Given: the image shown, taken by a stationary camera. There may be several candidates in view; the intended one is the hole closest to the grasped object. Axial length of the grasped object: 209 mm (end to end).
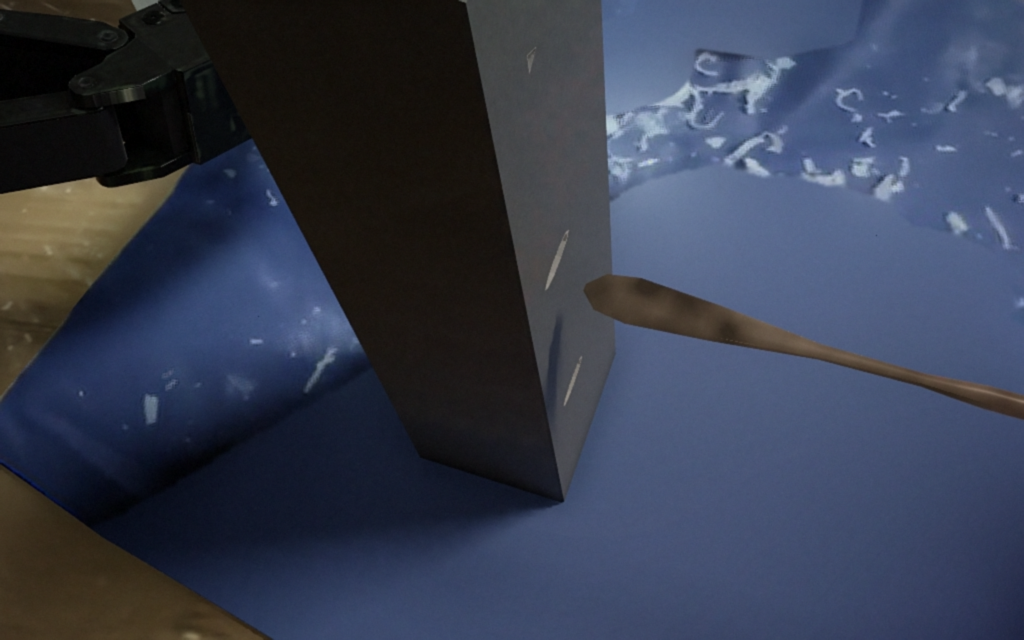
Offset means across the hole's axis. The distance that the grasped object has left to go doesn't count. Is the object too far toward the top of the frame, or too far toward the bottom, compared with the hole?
Too far toward the bottom
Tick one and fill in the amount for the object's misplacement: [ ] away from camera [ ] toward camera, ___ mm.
Away from camera, 7.1 mm
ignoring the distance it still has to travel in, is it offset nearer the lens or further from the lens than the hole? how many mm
further from the lens, 7.1 mm
